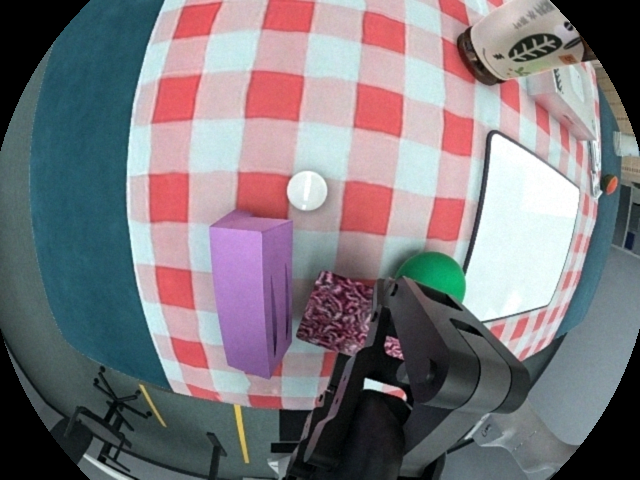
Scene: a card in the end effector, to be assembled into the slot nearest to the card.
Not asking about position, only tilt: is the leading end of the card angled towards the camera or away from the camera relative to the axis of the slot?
Towards
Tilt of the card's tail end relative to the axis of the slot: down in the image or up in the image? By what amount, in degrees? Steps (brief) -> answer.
Leading end at [307, 305]
30 mm back along its center line: [350, 320]
If it were straight, that would be at [353, 312]
The difference has a component of 8.6 px down in the image
At about 1.55 px/mm, that's 8.6 / 1.55 = 5.5 mm
Its tail end leans asin(5.5 / 30) = 11° that way, so its leading end points up in the image
So: Down, 11°
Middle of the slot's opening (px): [287, 302]
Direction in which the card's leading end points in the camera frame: [-0.94, -0.35, 0.04]
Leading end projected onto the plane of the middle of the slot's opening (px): [287, 301]
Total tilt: 18°
